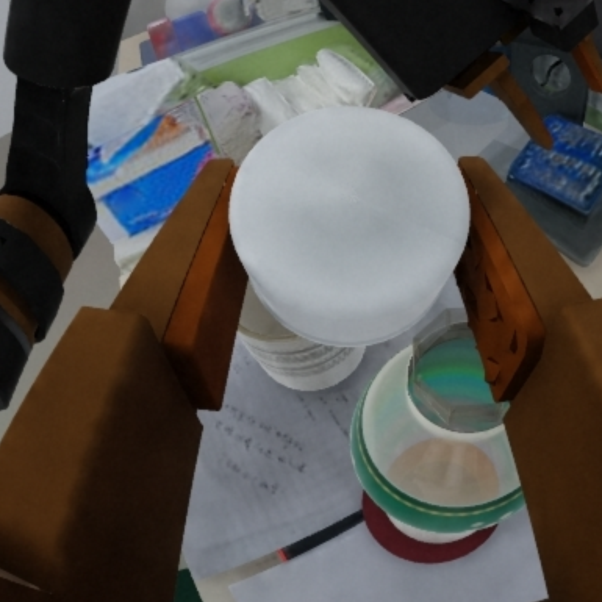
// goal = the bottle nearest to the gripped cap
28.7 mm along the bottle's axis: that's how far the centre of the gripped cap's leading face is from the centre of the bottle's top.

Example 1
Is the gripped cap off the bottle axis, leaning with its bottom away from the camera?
Yes
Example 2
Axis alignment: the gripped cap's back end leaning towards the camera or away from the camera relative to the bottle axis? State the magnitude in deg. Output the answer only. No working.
Towards, 20°
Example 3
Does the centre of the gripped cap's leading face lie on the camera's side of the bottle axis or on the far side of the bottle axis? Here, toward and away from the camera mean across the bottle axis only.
Far side
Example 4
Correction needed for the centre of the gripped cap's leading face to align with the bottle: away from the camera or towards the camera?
Towards
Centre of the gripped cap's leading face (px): [348, 247]
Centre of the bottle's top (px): [473, 355]
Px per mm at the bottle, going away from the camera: 4.5
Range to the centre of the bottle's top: 8.3 cm
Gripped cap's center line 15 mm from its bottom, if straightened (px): [330, 166]
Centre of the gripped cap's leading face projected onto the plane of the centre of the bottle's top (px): [369, 341]
